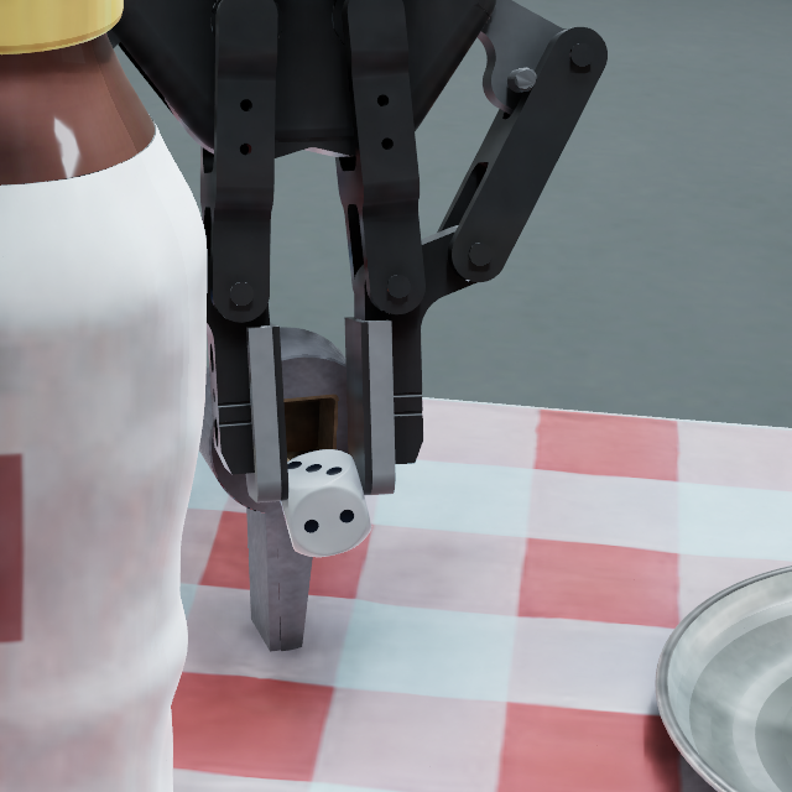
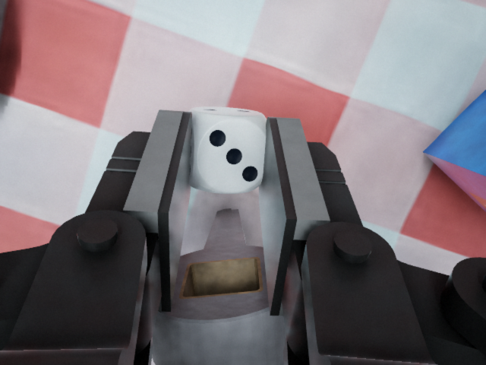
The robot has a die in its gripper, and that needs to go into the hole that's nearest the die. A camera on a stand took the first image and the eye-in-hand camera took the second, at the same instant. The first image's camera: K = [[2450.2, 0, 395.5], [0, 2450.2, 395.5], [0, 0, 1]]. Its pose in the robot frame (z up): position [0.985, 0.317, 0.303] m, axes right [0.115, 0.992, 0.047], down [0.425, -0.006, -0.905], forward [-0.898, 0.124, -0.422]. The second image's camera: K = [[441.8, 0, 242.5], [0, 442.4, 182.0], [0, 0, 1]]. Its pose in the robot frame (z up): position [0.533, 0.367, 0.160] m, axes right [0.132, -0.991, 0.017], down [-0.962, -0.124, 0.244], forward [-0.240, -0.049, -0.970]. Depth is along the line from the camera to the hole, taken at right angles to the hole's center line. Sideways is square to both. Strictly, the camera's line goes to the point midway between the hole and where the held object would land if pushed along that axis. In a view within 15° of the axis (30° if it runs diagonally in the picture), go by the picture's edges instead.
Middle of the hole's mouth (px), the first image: (295, 437)
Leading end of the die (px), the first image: (316, 485)
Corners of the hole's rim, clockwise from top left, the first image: (258, 404), (335, 397), (331, 468), (256, 477)
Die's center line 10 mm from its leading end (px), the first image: (323, 505)
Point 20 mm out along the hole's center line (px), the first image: (322, 475)
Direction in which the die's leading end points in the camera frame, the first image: [-0.18, -0.40, 0.90]
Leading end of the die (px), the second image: (222, 184)
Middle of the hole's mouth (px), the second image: (222, 276)
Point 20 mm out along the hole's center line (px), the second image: (213, 200)
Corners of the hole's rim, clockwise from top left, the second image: (190, 264), (256, 258), (260, 290), (181, 297)
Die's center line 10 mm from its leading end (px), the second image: (225, 143)
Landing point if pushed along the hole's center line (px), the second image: (232, 274)
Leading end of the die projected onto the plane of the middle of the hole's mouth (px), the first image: (284, 439)
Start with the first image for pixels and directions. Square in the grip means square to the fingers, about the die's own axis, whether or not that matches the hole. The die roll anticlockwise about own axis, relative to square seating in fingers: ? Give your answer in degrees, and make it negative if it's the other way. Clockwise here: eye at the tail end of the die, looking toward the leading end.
13
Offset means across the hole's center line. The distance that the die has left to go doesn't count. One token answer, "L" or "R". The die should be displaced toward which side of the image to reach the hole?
R
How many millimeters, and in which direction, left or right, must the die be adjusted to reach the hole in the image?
2.3 mm, right
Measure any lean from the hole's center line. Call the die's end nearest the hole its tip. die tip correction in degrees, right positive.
-7
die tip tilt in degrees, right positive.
7
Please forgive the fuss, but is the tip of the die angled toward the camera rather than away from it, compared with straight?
No
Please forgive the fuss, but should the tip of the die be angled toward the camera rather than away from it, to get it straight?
Yes
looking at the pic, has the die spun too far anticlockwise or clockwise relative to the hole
anticlockwise
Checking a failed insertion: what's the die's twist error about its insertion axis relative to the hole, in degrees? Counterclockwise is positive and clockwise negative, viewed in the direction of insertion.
15°
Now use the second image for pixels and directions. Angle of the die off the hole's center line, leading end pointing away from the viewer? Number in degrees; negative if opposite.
2
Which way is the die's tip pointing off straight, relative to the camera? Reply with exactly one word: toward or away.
away
